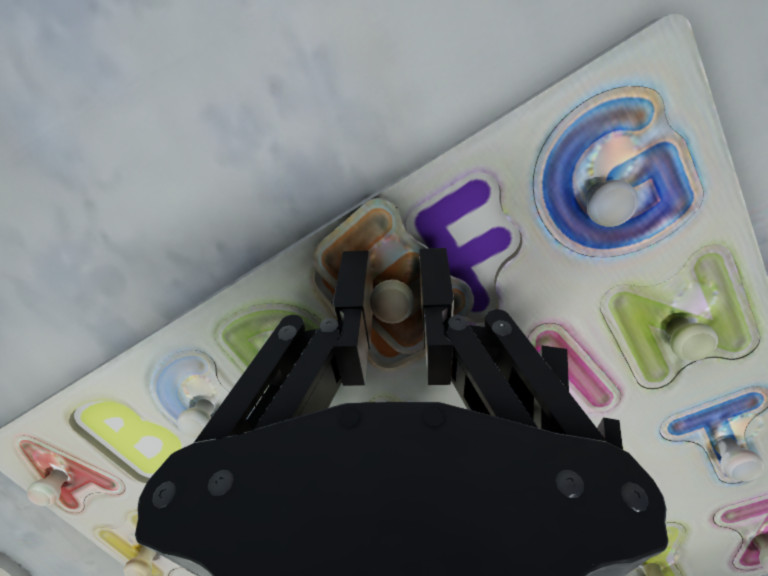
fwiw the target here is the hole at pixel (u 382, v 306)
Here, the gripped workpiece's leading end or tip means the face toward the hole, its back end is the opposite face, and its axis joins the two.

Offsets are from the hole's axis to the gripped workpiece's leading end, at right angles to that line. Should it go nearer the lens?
No

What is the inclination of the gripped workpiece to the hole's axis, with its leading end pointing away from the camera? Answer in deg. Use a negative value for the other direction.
+7

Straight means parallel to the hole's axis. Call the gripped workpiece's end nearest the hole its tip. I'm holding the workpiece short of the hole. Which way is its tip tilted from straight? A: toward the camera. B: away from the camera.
B

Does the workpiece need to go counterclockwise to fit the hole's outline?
No

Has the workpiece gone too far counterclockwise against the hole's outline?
Yes
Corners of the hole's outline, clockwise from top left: [303, 277], [381, 226], [459, 335], [384, 375]
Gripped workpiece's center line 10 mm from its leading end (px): [392, 288]
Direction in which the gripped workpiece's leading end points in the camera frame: [0.06, -0.32, 0.95]
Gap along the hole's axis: 7.2 mm
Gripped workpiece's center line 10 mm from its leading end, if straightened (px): [392, 292]
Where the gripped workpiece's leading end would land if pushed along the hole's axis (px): [395, 268]
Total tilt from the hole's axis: 7°
